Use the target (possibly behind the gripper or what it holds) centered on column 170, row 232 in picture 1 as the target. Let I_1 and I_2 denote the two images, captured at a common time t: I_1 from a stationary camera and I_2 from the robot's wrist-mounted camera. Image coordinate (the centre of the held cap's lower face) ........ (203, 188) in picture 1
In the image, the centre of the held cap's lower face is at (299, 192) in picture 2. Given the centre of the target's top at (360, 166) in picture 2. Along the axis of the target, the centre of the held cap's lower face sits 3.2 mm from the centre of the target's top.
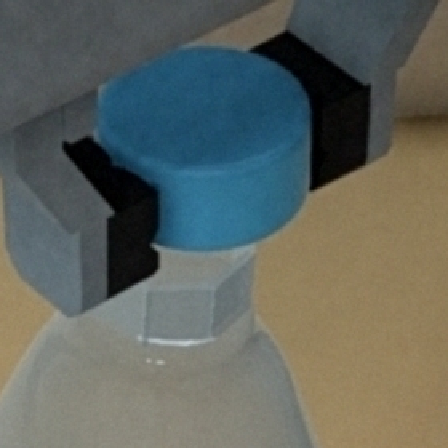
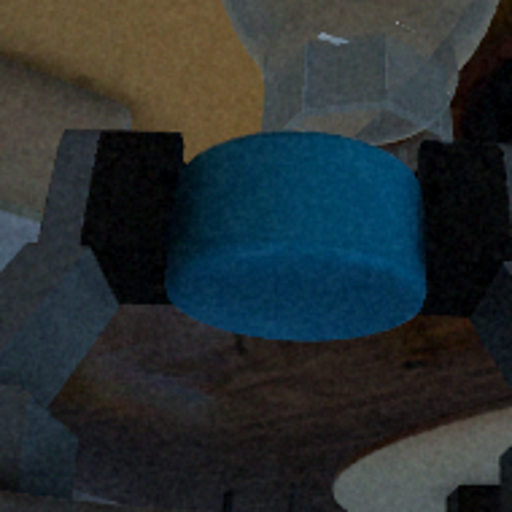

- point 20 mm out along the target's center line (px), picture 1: (179, 128)
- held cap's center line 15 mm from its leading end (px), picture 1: (202, 104)
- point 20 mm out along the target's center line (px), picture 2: (359, 309)
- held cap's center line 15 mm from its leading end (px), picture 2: (294, 305)
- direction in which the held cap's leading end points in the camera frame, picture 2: [0.05, -0.89, 0.46]
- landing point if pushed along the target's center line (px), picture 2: (300, 172)
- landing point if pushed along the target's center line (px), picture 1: (202, 205)
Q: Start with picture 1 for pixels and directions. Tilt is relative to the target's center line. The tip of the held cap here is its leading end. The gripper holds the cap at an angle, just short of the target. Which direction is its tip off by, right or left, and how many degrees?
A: Right, 4.8 degrees
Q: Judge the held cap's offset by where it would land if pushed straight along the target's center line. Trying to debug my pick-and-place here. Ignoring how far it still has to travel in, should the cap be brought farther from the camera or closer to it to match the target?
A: Closer
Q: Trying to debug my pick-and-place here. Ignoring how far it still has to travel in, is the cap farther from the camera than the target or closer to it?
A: Farther
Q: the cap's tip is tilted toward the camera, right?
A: yes
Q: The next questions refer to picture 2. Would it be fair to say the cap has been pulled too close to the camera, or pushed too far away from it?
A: pushed
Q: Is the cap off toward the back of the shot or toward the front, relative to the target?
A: Toward the back
